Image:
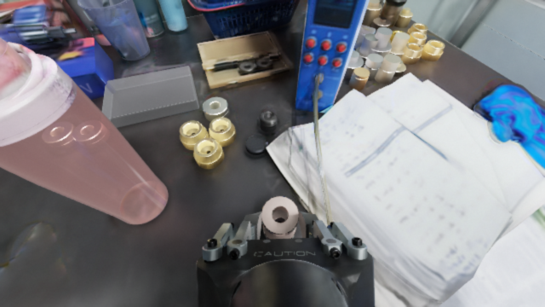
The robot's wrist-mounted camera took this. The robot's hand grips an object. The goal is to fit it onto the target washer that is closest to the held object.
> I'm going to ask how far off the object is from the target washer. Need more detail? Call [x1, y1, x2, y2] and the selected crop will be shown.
[230, 160, 330, 260]
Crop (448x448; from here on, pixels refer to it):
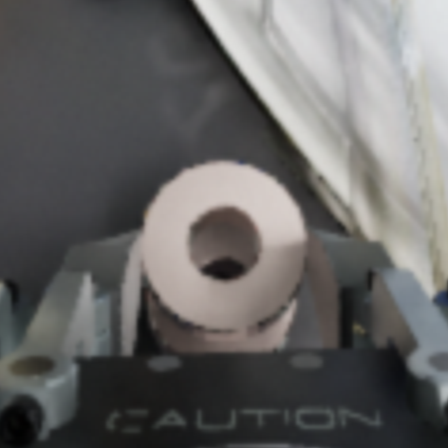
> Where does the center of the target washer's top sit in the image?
(221, 290)
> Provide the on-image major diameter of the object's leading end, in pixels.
167
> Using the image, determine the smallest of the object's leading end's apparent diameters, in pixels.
161
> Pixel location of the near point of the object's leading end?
(213, 341)
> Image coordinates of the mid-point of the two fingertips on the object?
(223, 242)
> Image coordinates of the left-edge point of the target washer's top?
(146, 280)
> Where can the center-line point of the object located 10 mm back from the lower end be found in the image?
(223, 246)
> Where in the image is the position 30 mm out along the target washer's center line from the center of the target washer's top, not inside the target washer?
(226, 255)
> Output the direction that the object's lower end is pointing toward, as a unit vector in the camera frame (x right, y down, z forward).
[0.02, 0.49, 0.87]
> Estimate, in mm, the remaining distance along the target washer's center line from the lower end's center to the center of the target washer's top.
Hard to tell from this far: about 5 to 32 mm. A closer look would settle it.
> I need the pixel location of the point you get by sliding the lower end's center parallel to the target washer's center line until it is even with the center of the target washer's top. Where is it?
(220, 278)
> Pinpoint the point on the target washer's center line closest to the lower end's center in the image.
(224, 268)
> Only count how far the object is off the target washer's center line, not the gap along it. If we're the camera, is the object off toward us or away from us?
away from us
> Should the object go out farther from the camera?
No
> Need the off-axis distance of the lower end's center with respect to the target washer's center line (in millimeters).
3.1
